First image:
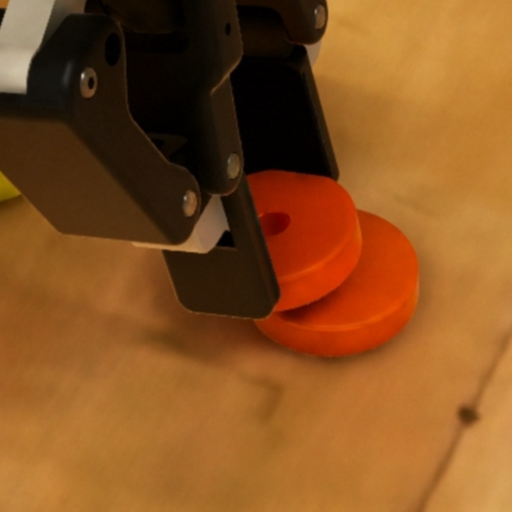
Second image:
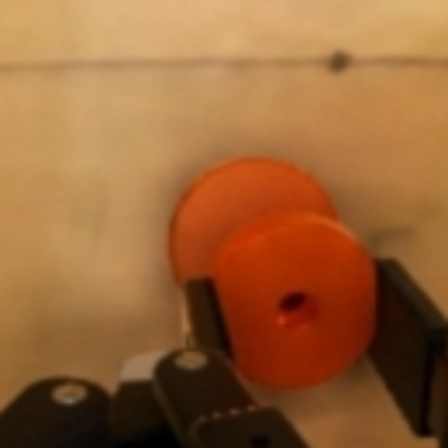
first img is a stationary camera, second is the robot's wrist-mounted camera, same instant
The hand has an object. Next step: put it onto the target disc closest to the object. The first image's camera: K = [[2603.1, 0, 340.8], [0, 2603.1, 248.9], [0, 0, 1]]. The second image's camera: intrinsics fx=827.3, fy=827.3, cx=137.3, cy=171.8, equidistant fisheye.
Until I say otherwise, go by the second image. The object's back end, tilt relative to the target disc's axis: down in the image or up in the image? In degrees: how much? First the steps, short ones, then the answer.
Leading end at [288, 294]
10 mm back along its center line: [298, 311]
If it were straight, that would be at [297, 304]
The difference has a component of 7.3 px down in the image
At about 4.93 px/mm, that's 7.3 / 4.93 = 1.5 mm
Its back end leans asin(1.5 / 10) = 9° that way, so its leading end points up in the image
Final answer: 9° down

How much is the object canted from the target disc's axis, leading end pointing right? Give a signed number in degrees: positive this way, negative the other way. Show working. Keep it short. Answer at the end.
Leading end at [288, 294]
10 mm back along its center line: [298, 311]
If it were straight, that would be at [297, 304]
The difference has a component of 0.9 px right
At about 4.95 px/mm, that's 0.9 / 4.95 = 0.2 mm
Its back end leans asin(0.2 / 10) = 1° that way, so its leading end points left
Final answer: -1

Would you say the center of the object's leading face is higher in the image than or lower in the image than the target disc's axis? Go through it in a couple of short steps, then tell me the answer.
Leading end at [288, 294], target disc at [257, 246]
Gap along the axis ≈ 5.0 mm
Pushed straight on, it lands at [284, 290]
Its miss has a component of 43.6 px down in the image
Scale that way ≈ 4.61 px/mm
Offset = 43.6 / 4.61 = 9.5 mm
Final answer: Lower
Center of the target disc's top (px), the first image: [331, 265]
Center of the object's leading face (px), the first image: [278, 254]
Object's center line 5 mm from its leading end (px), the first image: [274, 237]
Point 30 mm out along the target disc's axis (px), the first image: [329, 163]
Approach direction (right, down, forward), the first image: [0.01, 0.71, 0.71]
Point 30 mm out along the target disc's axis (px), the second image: [281, 270]
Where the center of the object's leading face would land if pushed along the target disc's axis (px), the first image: [279, 271]

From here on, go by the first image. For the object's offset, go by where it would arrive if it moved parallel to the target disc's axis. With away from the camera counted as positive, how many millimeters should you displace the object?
1.3 mm
